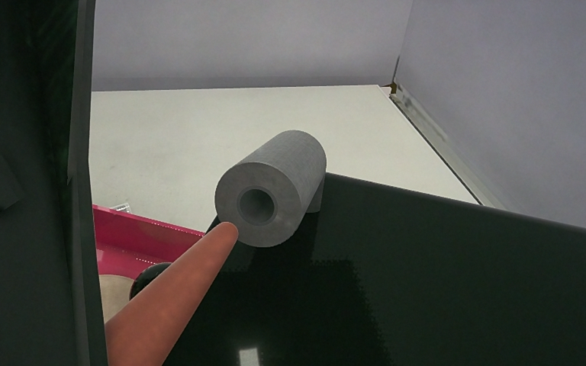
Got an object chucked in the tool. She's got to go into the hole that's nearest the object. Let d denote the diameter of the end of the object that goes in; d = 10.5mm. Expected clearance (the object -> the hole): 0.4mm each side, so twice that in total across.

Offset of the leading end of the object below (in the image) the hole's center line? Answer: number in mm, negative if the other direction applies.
-0.4

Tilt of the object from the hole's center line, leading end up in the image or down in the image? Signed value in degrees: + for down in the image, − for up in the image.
-0.1

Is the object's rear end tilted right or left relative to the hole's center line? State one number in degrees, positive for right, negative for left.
1.0

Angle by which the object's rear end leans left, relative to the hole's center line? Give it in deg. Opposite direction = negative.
-1.0

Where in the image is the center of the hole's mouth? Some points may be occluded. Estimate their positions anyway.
(256, 206)

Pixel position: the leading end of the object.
(228, 230)

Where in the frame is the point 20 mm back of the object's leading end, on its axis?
(196, 268)

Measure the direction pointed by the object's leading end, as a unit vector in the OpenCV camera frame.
[0.20, -0.30, 0.93]

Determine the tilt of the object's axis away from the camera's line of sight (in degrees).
32.2

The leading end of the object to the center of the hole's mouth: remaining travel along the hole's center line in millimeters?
20.2 mm

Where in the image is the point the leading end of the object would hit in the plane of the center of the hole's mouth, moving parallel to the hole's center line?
(252, 204)
